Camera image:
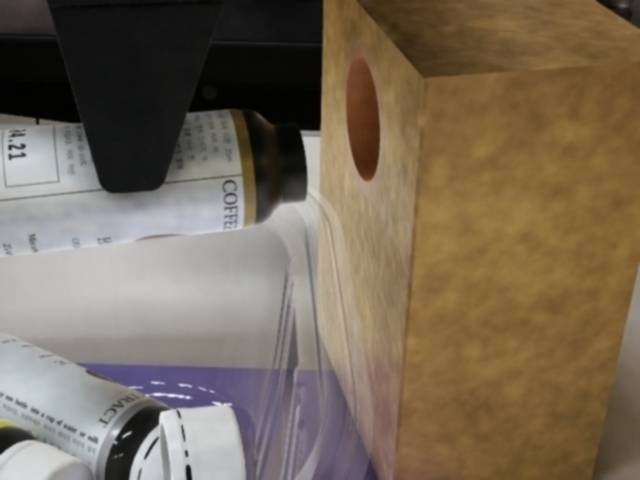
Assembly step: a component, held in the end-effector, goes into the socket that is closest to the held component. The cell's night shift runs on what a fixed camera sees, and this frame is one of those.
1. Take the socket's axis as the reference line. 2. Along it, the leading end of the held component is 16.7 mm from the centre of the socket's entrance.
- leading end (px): (298,162)
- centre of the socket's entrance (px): (362,119)
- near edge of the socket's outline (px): (379,116)
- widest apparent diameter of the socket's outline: 126 px
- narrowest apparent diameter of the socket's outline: 32 px
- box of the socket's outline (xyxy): [346, 56, 379, 181]
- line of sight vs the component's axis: 79.5 degrees
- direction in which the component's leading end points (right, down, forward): [0.97, -0.12, 0.19]
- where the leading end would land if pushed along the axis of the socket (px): (378,155)
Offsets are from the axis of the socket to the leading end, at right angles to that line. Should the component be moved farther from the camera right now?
Yes
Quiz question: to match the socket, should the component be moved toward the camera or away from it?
Away from it
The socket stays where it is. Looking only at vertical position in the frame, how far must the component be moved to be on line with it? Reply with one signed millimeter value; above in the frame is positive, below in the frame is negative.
+8 mm
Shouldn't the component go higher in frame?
Yes
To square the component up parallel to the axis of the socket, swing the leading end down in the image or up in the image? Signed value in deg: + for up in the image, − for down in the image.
-0.7
